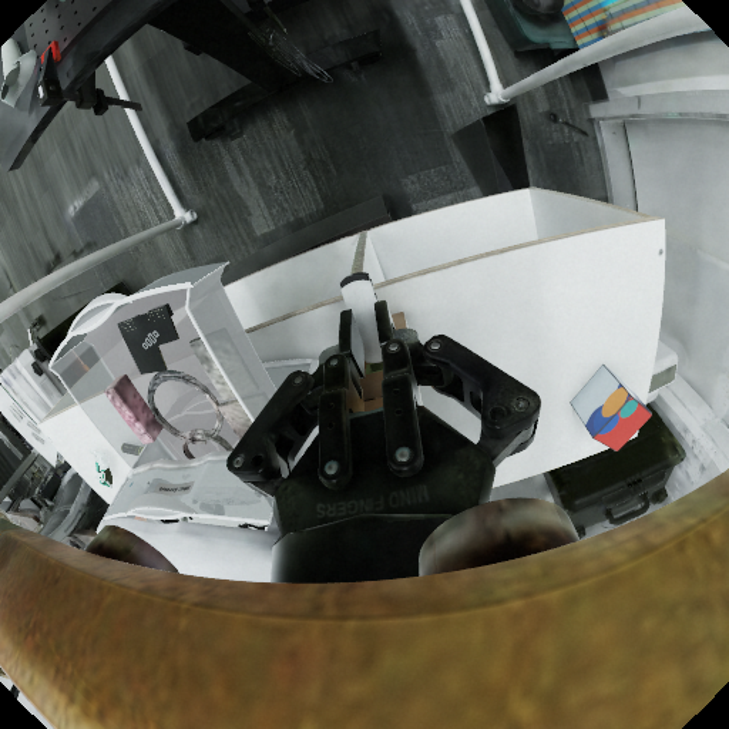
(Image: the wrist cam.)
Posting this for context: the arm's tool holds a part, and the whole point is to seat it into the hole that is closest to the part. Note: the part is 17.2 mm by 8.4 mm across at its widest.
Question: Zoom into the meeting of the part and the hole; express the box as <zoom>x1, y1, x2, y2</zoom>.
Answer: <zoom>290, 270, 460, 440</zoom>
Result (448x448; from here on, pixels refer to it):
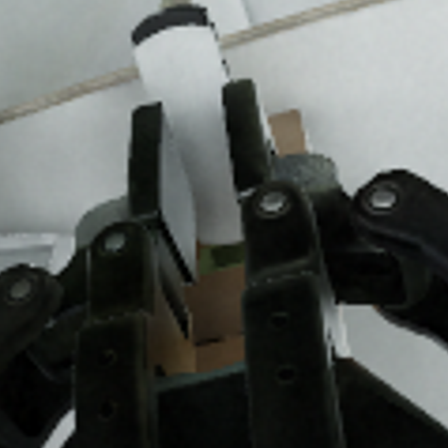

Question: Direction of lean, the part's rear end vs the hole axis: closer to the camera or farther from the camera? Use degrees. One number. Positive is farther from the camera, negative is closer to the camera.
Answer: 7

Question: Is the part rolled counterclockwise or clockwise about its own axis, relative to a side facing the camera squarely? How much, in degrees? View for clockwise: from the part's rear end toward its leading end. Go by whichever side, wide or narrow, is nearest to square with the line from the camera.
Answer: clockwise, 8 deg

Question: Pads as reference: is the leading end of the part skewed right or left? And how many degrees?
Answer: 0 deg

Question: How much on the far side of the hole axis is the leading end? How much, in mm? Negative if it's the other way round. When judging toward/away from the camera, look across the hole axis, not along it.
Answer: -1.8

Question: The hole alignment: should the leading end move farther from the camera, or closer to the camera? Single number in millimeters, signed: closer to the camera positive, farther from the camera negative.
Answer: -1.8
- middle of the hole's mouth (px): [246, 250]
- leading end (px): [241, 240]
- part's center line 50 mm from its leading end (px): [174, 35]
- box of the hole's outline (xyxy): [208, 230, 284, 270]
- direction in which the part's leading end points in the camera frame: [0.30, 0.87, 0.40]
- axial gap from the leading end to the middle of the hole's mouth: 4.1 mm
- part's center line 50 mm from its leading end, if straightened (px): [173, 43]
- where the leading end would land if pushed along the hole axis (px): [245, 254]
